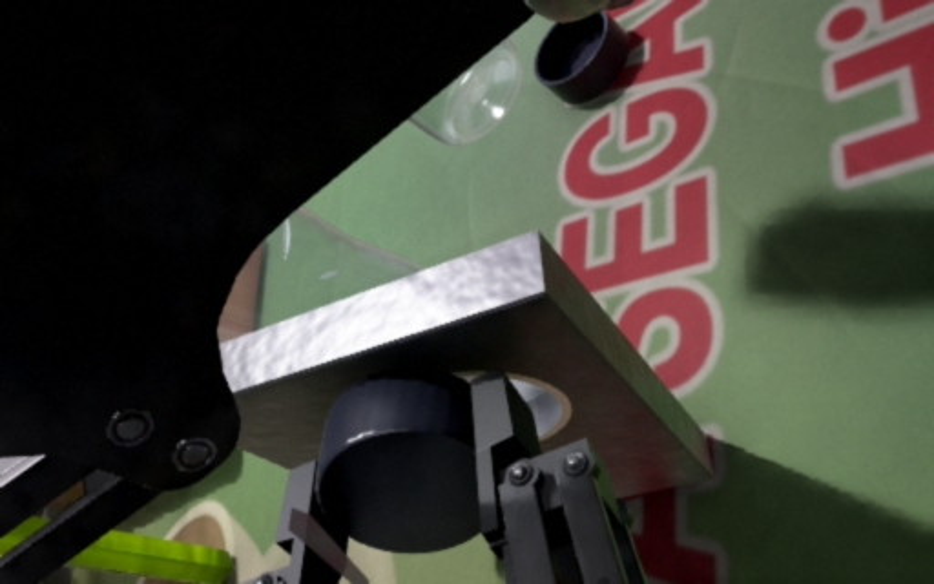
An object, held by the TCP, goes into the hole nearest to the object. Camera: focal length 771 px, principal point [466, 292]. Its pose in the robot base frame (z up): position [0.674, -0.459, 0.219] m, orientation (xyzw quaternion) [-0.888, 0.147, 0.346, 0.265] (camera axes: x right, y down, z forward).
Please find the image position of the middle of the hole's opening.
[468, 418]

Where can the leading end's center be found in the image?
[414, 434]

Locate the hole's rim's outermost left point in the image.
[375, 421]

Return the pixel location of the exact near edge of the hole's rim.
[470, 376]

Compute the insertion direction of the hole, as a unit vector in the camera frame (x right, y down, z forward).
[-0.04, -0.84, 0.54]

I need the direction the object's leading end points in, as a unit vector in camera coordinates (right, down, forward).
[-0.02, -0.57, 0.82]

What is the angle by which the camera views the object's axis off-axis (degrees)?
45 degrees

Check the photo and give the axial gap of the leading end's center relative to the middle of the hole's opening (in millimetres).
8.2 mm

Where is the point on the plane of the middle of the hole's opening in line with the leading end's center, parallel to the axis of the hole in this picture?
[414, 401]

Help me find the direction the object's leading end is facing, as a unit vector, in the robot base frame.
[-0.20, 0.94, -0.28]

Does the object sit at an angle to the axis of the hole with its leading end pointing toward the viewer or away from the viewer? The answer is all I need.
Away

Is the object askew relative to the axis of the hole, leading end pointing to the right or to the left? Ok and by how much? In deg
Right, 1 degree

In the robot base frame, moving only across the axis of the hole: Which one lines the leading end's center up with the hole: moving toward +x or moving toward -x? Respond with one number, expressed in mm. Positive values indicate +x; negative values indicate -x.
1.8

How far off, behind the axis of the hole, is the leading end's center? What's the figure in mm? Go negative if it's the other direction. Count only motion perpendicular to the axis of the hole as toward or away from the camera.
-10.5

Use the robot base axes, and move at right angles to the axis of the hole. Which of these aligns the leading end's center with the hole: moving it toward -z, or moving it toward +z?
-z

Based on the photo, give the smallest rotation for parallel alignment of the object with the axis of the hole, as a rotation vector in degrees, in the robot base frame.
[17, -1, -15]

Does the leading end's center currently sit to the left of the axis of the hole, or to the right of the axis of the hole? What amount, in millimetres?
Left, 12.9 mm

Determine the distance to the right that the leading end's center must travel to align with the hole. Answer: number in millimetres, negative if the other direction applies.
12.9

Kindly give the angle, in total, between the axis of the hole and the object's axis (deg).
22 degrees
